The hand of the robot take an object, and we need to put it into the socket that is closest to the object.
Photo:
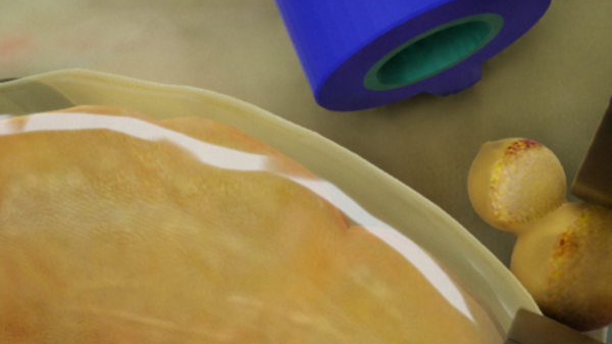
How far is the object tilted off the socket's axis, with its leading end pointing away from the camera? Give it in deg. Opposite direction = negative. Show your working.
If it were straight, the object would be seen about 81° from end-on
It's seen about 79° from end-on
Its tail end leans 81 - 79 = 2° towards the camera, so its leading end points away from the camera
Answer: 2
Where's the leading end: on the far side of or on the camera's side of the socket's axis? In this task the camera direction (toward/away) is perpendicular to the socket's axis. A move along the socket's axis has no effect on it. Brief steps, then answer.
Leading end at (484, 144), socket at (432, 54)
Gap along the axis ≈ 21.3 mm
Pushed straight in, it lands at (443, 53)
Its miss has a component of 3.6 px away from the camera
Scale that way ≈ 1.36 px/mm
Offset = 3.6 / 1.36 = 2.6 mm
Answer: Far side
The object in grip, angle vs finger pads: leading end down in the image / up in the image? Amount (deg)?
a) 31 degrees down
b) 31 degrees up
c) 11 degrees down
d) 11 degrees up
b
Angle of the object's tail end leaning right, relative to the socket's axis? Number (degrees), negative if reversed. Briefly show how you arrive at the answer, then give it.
Leading end at (484, 144)
30 mm back along its center line: (578, 266)
If it were straight, that would be at (547, 282)
The difference has a component of 34.2 px right
At about 5.36 px/mm, that's 34.2 / 5.36 = 6.4 mm
Its tail end leans asin(6.4 / 30) = 12° that way, so its leading end points left
Answer: 12
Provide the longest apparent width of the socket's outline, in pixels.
127 px
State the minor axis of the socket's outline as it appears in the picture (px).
35 px
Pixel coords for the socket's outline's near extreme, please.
(424, 37)
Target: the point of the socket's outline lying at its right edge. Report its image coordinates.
(491, 26)
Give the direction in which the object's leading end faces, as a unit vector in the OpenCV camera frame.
[-0.52, -0.80, 0.30]
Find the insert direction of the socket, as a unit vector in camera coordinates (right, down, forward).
[-0.36, -0.91, 0.21]
